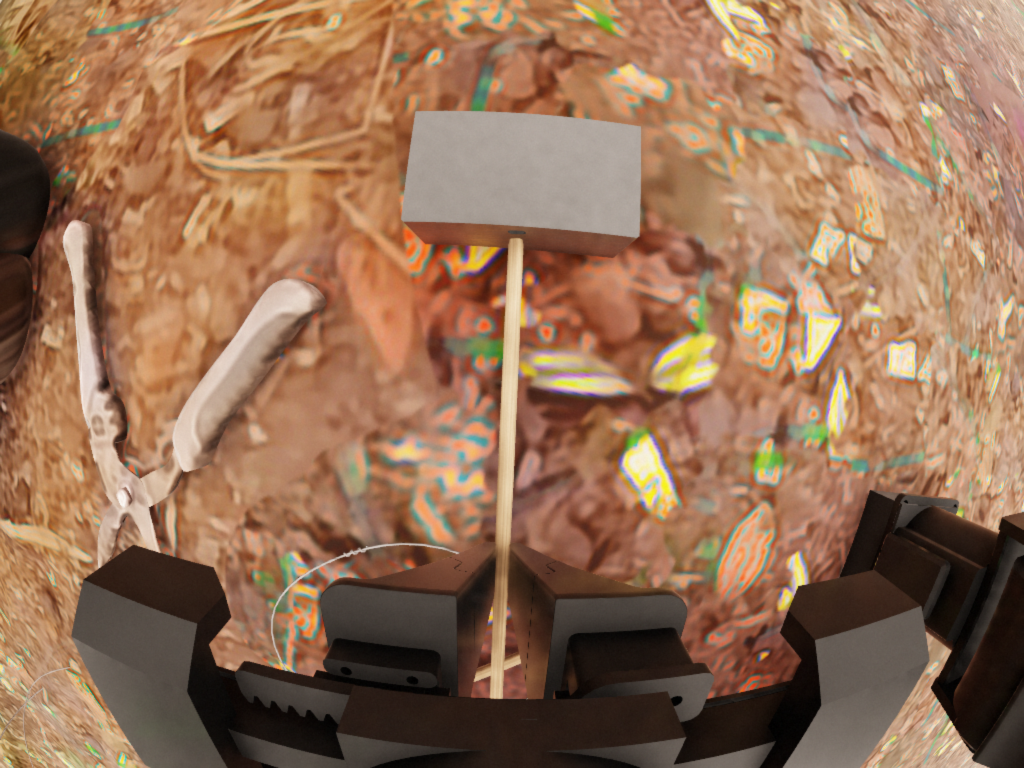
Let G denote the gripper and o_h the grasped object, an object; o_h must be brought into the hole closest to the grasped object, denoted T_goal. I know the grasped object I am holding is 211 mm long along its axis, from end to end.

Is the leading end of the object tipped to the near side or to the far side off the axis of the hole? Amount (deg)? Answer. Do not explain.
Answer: Far side, 5°

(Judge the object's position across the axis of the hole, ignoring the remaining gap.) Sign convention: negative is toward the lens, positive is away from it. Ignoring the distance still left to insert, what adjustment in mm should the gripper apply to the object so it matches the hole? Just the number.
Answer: -7.8

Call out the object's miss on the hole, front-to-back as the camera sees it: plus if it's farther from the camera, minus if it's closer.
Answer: +7.8 mm

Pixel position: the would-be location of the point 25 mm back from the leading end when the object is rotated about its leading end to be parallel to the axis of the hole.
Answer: (510, 312)

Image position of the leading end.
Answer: (516, 240)

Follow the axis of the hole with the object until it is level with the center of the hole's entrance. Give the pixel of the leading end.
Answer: (516, 237)

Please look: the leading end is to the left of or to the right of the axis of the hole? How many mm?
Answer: Left, 0.1 mm

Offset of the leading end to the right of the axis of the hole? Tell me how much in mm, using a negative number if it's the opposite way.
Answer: -0.1

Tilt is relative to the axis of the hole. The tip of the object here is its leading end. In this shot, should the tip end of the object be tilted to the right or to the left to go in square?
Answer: It should be tilted to the right.

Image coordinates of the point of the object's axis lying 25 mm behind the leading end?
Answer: (512, 311)

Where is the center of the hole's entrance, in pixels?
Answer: (516, 232)

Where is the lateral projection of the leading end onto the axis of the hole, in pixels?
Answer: (516, 234)
